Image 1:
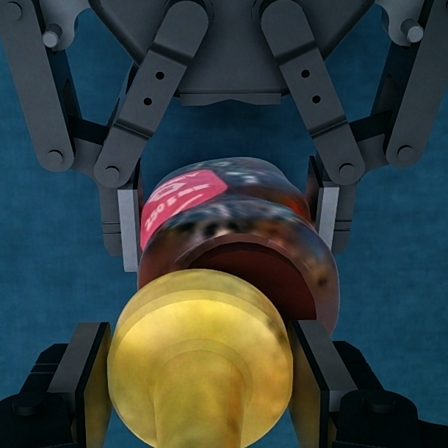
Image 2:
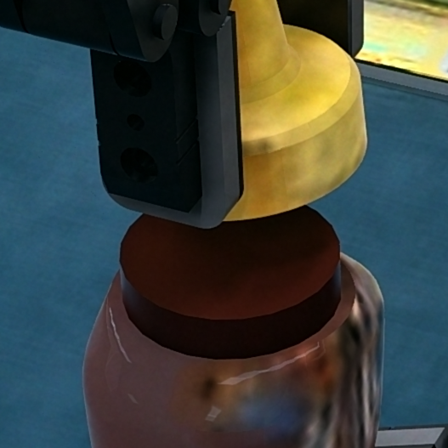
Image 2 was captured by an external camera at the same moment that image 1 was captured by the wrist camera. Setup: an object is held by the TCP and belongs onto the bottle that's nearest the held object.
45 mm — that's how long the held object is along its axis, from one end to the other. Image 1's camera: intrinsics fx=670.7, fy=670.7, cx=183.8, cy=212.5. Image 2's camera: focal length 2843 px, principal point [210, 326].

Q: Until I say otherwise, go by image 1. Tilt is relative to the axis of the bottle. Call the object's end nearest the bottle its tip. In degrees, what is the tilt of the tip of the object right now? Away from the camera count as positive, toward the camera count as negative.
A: -4°

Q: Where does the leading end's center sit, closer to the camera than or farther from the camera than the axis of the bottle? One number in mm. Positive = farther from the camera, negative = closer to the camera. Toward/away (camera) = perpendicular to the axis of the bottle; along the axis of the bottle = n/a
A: 1.3

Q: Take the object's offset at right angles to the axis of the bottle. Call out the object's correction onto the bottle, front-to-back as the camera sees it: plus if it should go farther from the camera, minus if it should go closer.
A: -1.3 mm

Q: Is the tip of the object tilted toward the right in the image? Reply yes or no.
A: yes

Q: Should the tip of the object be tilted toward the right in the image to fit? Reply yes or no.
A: no

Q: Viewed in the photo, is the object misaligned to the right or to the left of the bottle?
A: Left

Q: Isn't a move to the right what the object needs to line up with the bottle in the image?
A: Yes
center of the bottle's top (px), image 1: [244, 320]
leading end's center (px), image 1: [199, 349]
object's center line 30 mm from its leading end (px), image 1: [200, 420]
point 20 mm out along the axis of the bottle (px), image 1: [252, 352]
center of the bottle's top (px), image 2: [229, 250]
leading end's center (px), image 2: [241, 154]
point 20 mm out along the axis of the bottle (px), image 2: [224, 151]
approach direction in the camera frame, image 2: [0.04, 0.78, 0.62]
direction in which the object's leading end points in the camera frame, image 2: [0.09, 0.81, 0.59]
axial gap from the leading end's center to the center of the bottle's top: 11.0 mm
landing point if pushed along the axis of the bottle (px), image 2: [243, 208]
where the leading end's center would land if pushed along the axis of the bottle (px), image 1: [198, 332]

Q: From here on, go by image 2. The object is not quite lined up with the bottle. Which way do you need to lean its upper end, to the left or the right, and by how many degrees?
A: To the right, 3°

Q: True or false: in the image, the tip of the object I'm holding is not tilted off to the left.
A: True
